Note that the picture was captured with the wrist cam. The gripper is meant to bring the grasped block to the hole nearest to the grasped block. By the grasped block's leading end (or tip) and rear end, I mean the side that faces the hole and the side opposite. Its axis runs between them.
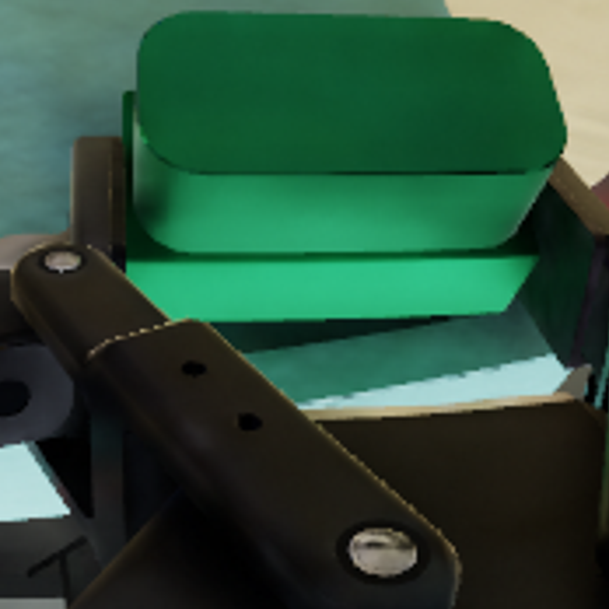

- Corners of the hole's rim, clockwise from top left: (84, 188), (444, 147), (504, 311), (108, 371)
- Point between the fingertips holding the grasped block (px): (313, 185)
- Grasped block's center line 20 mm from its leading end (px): (332, 168)
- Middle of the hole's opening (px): (292, 252)

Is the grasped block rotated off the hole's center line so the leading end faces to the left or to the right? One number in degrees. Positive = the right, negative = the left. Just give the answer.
-1
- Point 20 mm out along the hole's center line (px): (310, 186)
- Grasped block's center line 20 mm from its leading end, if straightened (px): (330, 167)
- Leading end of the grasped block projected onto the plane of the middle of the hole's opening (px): (307, 246)

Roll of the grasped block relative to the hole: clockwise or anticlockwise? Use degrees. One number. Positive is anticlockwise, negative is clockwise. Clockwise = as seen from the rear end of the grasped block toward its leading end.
-8
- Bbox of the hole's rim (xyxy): [84, 147, 504, 371]
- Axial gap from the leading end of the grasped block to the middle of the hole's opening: 3.6 mm
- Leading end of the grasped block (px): (310, 235)

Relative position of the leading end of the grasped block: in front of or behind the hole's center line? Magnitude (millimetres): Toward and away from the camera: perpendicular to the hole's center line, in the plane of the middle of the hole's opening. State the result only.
1.9 mm behind

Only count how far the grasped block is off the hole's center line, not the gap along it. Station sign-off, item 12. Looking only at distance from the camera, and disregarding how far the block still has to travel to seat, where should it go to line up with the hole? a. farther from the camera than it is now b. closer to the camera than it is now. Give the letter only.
b
